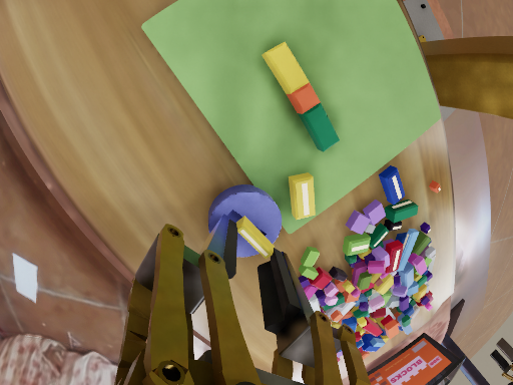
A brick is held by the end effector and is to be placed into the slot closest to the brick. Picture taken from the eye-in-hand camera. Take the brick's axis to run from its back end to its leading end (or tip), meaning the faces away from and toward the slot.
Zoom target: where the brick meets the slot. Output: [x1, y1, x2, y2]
[200, 180, 310, 290]
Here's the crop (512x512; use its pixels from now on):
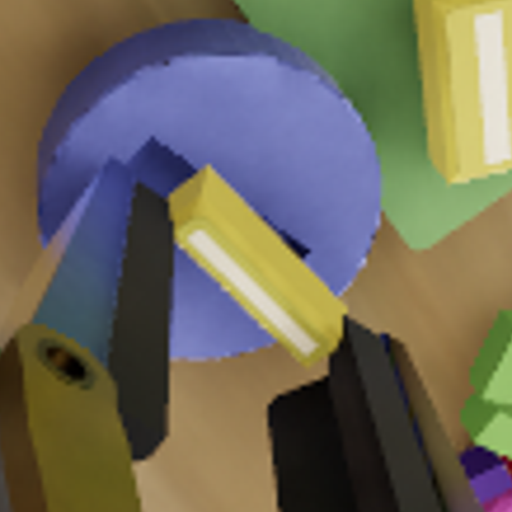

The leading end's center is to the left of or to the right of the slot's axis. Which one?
Right

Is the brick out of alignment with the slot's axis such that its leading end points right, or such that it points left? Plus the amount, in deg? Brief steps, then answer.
Leading end at (260, 252)
10 mm back along its center line: (255, 287)
If it were straight, that would be at (274, 286)
The difference has a component of 17.5 px left
At about 6.95 px/mm, that's 17.5 / 6.95 = 2.5 mm
Its back end leans asin(2.5 / 10) = 14° that way, so its leading end points right
Answer: Right, 14°

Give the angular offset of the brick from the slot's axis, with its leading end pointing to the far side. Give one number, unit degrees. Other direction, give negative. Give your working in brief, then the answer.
Leading end at (260, 252)
10 mm back along its center line: (255, 287)
If it were straight, that would be at (274, 286)
The difference has a component of 4.7 px to the near side
At about 5.75 px/mm, that's 4.7 / 5.75 = 0.8 mm
Its back end leans asin(0.8 / 10) = 5° that way, so its leading end points to the far side
Answer: 5

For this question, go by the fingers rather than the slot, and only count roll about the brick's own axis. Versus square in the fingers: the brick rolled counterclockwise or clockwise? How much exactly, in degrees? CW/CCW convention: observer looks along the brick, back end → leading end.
Clockwise, 13°

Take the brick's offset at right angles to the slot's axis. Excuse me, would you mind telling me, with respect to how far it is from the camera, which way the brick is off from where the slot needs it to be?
Too far from the camera
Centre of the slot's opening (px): (215, 217)
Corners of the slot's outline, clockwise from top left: (151, 135), (311, 251), (273, 290), (112, 179)
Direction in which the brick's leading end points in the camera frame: [0.06, -0.35, 0.93]
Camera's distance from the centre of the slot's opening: 18.3 cm
